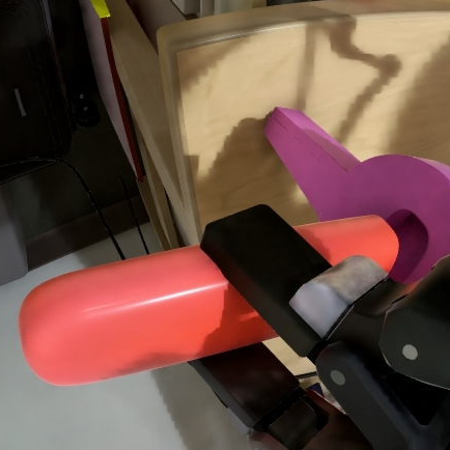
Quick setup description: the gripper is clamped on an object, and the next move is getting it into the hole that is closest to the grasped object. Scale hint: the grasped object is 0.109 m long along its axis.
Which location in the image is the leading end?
(360, 268)
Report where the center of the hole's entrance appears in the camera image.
(385, 261)
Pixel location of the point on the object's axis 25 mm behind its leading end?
(304, 281)
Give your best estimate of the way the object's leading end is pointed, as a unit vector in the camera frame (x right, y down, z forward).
[0.76, -0.15, 0.63]
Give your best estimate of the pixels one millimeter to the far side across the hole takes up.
2.1
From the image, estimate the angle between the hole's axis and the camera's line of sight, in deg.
39
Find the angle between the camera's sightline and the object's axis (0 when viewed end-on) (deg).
46
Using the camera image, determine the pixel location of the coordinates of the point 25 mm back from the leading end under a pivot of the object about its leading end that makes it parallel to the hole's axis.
(307, 277)
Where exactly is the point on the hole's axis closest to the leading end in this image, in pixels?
(365, 265)
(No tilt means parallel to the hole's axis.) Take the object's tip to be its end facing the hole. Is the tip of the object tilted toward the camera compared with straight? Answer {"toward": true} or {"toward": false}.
{"toward": true}
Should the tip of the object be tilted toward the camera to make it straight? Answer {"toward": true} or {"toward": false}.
{"toward": false}
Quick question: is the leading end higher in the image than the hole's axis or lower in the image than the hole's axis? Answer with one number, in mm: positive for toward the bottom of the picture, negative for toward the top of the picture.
0.7
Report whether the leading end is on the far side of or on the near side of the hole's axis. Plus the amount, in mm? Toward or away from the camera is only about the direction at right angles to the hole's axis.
2.5 mm to the far side
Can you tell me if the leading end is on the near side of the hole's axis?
No
